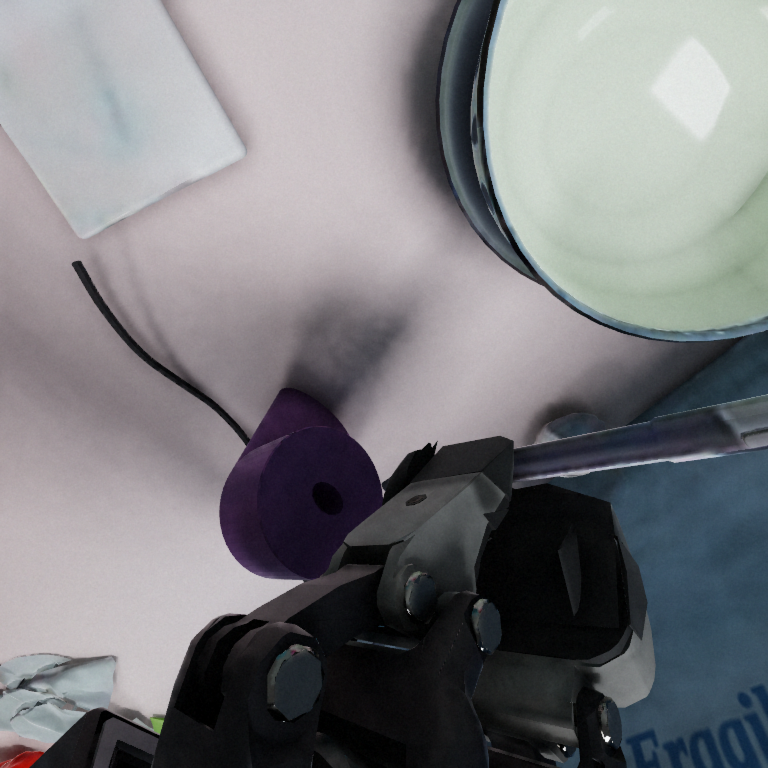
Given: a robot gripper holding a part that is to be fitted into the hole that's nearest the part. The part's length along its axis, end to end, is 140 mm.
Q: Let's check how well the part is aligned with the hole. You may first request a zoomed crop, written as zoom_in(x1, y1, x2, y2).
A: zoom_in(280, 440, 400, 560)
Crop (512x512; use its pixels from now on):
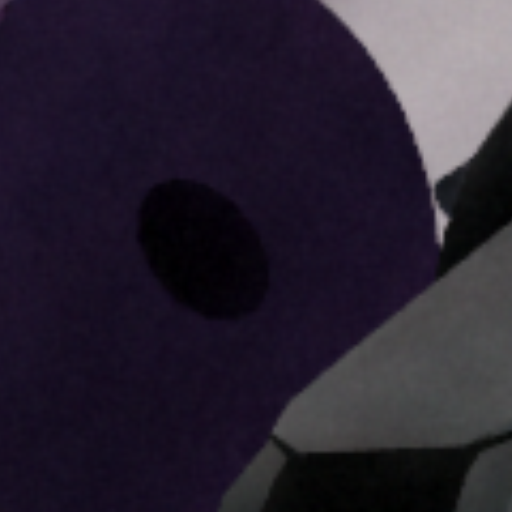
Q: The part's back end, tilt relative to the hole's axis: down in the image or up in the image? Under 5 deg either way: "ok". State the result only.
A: ok
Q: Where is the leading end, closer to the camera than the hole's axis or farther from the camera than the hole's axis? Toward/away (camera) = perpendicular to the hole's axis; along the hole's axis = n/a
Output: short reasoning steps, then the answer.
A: Leading end at (452, 202), hole at (204, 249)
Gap along the axis ≈ 22.0 mm
Pushed straight in, it lands at (289, 235)
Its miss has a component of 85.7 px farther from the camera
Scale that way ≈ 9.33 px/mm
Offset = 85.7 / 9.33 = 9.2 mm
Final answer: farther
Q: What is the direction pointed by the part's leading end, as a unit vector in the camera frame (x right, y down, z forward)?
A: [-0.70, 0.28, 0.66]
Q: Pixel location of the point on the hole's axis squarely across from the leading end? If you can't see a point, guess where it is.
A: (365, 216)
